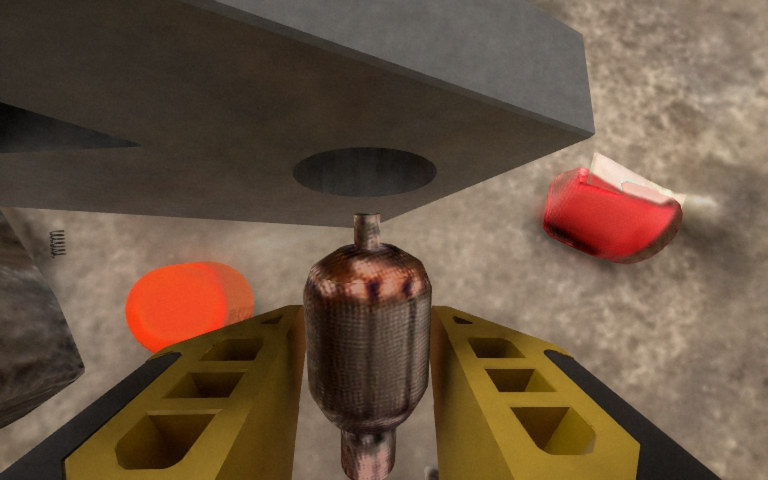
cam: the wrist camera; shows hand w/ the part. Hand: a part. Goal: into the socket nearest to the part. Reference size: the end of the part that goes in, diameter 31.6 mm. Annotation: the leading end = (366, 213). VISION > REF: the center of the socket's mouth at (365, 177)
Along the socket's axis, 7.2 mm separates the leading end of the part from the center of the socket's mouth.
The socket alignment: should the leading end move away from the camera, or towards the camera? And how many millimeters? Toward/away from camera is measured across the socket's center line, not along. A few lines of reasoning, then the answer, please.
Leading end at (366, 213), socket at (365, 177)
Gap along the axis ≈ 7.2 mm
Pushed straight in, it lands at (366, 186)
Its miss has a component of 8.7 px away from the camera
Scale that way ≈ 1.29 px/mm
Offset = 8.7 / 1.29 = 6.7 mm
Final answer: towards, 6.7 mm
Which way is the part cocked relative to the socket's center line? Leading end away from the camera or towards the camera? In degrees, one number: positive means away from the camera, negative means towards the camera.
-20
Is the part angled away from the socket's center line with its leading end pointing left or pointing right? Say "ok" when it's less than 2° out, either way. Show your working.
Leading end at (366, 213)
50 mm back along its center line: (367, 382)
If it were straight, that would be at (370, 419)
The difference has a component of 2.7 px left
At about 3.77 px/mm, that's 2.7 / 3.77 = 0.7 mm
Its back end leans asin(0.7 / 50) = 1° that way, so its leading end points right
Final answer: ok
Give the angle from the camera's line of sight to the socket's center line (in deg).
71°
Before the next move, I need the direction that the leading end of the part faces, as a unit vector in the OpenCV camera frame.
[0.01, -0.98, -0.21]
